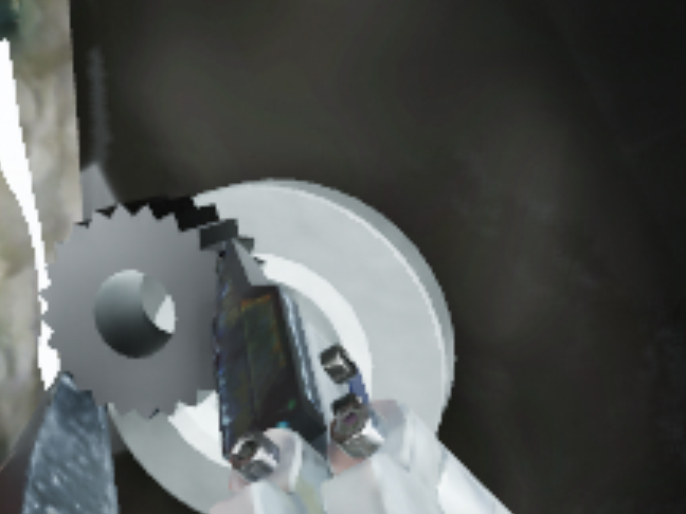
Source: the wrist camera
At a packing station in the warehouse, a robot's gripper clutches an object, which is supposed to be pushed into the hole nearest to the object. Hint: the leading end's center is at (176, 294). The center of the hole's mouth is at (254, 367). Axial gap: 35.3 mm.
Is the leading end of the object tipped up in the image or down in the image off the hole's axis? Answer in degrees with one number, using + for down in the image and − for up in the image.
1
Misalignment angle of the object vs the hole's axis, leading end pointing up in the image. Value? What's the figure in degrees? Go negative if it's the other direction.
-1
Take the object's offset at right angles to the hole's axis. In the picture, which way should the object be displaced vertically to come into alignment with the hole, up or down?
Down
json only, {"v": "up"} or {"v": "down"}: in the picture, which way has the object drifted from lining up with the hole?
{"v": "up"}
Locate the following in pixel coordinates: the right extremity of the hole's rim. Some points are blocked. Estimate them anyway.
(347, 379)
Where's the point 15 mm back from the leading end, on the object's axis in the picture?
(145, 309)
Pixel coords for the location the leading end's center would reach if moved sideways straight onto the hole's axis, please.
(200, 413)
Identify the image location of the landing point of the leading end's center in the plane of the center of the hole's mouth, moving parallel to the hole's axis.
(234, 265)
